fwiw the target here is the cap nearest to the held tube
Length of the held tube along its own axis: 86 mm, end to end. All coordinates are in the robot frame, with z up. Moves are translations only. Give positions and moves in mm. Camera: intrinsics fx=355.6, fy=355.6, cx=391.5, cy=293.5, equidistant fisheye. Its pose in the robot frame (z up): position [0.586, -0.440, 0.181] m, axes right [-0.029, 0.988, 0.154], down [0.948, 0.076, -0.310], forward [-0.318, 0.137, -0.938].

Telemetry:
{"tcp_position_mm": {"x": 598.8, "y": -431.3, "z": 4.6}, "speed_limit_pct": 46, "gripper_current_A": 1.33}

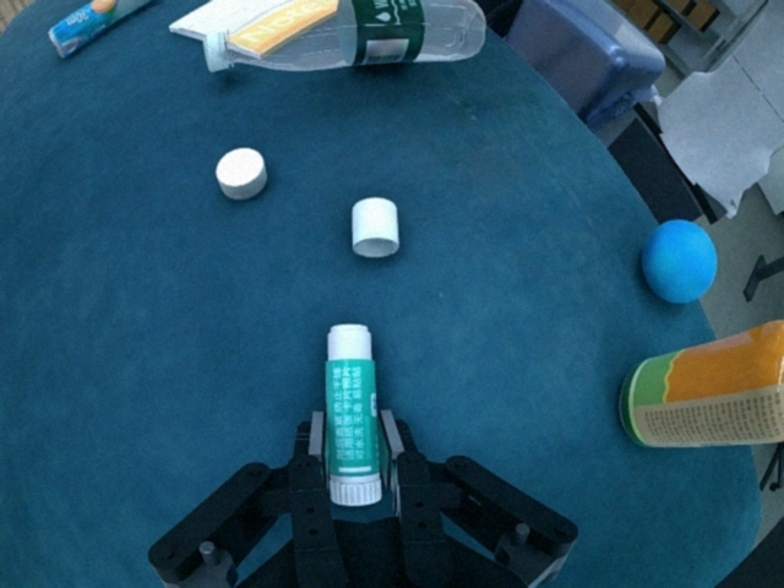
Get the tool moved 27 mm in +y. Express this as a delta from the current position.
{"x": 0.0, "y": 27.0, "z": 0.0}
